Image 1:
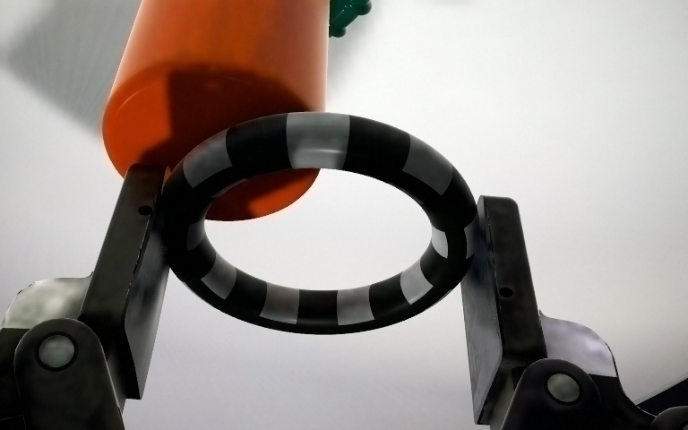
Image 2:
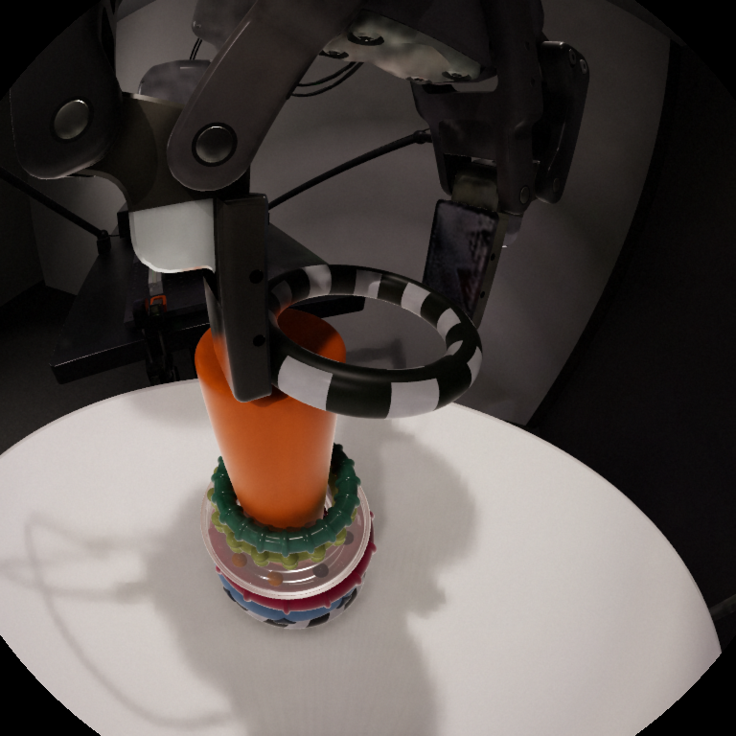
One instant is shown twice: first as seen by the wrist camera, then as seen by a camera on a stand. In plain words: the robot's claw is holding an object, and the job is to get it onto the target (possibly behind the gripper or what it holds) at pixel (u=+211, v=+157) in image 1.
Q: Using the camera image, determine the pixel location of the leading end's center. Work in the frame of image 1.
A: (319, 217)

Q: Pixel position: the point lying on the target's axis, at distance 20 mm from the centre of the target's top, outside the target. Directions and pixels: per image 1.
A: (196, 244)

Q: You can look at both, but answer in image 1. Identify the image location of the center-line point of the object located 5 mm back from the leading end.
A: (318, 238)

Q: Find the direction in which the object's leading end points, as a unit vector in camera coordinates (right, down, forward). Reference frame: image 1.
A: [0.01, -0.77, 0.64]

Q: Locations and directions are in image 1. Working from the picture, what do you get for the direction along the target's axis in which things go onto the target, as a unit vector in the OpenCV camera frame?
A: [0.02, -0.76, 0.65]

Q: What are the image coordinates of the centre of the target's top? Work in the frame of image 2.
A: (269, 339)

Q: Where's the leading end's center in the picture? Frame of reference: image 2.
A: (361, 337)

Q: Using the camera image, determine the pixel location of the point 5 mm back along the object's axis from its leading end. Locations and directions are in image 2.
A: (364, 321)

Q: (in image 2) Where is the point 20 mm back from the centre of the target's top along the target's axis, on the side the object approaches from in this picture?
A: (269, 265)

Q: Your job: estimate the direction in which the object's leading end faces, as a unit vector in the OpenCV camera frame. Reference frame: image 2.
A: [-0.17, 0.77, 0.61]

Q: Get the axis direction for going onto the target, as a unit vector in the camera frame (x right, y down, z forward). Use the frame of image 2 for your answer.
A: [-0.16, 0.78, 0.61]

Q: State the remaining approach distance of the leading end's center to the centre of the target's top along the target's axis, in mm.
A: 2.4 mm

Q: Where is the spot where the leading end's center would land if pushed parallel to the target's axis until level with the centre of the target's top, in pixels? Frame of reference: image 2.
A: (359, 345)

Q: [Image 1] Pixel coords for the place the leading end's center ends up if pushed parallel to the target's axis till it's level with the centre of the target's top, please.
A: (319, 208)

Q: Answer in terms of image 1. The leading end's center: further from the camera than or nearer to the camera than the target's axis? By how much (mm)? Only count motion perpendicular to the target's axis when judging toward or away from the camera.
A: Further, 10.3 mm

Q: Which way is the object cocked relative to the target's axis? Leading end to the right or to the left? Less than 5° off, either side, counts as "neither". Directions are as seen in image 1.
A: neither

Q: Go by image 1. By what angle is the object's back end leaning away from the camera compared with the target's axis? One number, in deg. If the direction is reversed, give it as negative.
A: 1

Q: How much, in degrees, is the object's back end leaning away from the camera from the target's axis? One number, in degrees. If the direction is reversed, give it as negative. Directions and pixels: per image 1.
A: 1
